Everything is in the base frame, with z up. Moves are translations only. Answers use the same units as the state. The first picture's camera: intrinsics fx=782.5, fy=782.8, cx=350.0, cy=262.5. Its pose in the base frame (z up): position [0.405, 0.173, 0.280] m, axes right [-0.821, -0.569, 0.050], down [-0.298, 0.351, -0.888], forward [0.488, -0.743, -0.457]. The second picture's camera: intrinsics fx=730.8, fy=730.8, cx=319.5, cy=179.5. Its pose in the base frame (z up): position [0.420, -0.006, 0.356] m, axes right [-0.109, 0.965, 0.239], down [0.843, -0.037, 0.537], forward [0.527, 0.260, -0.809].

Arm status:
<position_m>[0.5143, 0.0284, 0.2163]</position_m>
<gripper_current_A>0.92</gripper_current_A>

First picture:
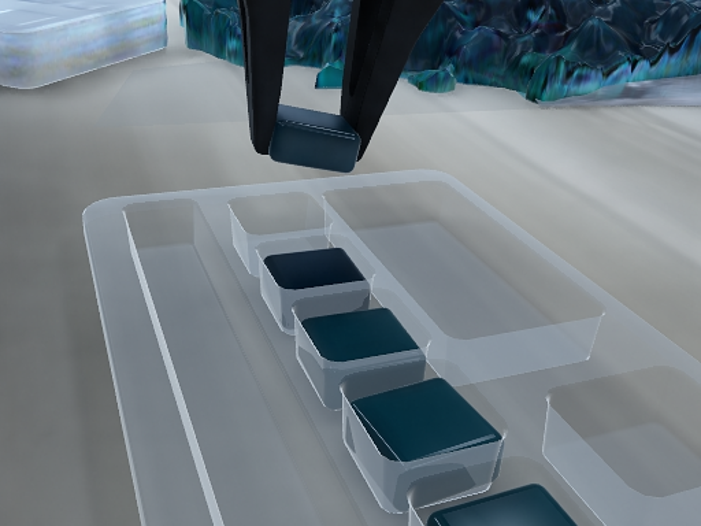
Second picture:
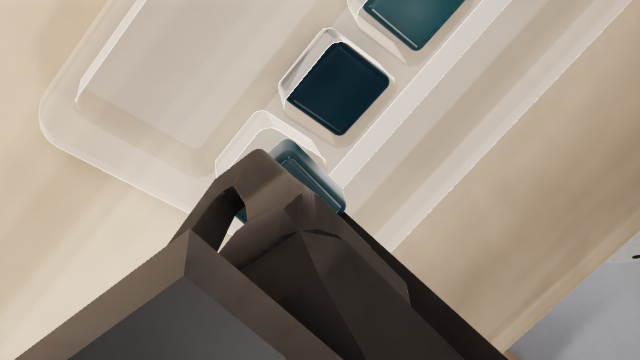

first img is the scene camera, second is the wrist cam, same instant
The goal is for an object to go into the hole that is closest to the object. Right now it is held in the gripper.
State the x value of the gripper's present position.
0.5143
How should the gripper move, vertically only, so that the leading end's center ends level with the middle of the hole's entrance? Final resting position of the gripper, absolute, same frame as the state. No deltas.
[0.5143, 0.0284, 0.2001]
